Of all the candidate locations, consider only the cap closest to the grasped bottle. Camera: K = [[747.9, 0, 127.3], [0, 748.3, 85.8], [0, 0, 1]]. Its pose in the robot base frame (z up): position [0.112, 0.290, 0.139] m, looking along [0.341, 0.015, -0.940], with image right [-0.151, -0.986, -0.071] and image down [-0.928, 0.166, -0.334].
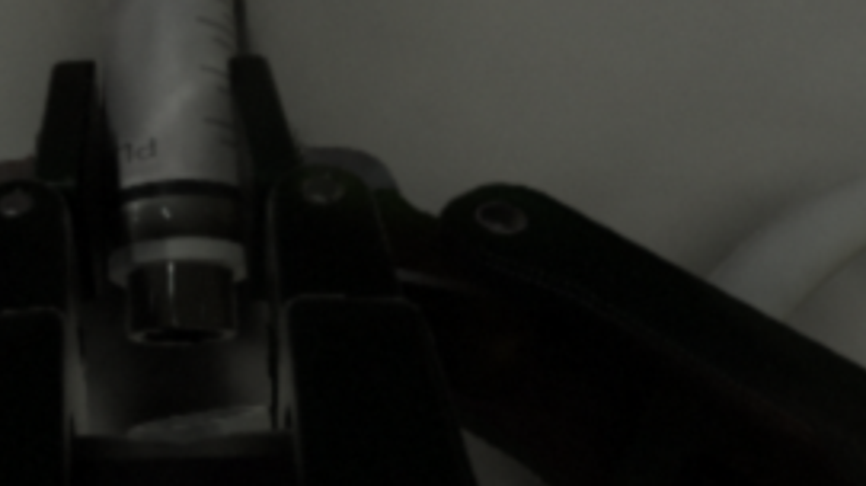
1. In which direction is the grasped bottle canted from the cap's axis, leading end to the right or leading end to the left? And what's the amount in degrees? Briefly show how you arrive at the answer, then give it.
Leading end at (182, 336)
50 mm back along its center line: (168, 45)
If it were straight, that would be at (131, 32)
The difference has a component of 35.5 px to the right
At about 5.71 px/mm, that's 35.5 / 5.71 = 6.2 mm
Its back end leans asin(6.2 / 50) = 7° that way, so its leading end points to the left
Final answer: left, 7 deg
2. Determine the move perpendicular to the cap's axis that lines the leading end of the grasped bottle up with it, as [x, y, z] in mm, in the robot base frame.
[0.1, -0.2, -9.3]
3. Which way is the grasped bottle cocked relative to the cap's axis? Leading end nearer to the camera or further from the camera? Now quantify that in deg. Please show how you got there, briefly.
If it were straight, the grasped bottle would be seen about 91° from end-on
It's seen about 98° from end-on
Its back end leans 98 - 91 = 7° further from the camera, so its leading end points nearer to the camera
Final answer: nearer, 7 deg
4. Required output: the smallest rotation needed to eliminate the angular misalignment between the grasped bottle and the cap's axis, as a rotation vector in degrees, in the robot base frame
[0, -7, 7]
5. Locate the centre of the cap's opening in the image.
(197, 418)
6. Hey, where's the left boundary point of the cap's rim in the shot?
(140, 428)
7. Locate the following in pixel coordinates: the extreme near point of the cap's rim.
(198, 424)
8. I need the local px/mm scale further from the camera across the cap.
0.6
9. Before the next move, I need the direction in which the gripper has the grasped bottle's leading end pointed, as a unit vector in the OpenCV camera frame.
[0.02, 0.89, -0.45]
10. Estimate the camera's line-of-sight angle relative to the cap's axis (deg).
85 deg
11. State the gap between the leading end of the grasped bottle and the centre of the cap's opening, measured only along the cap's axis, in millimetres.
12.1 mm
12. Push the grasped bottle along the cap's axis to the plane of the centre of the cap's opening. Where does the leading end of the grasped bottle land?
(197, 424)
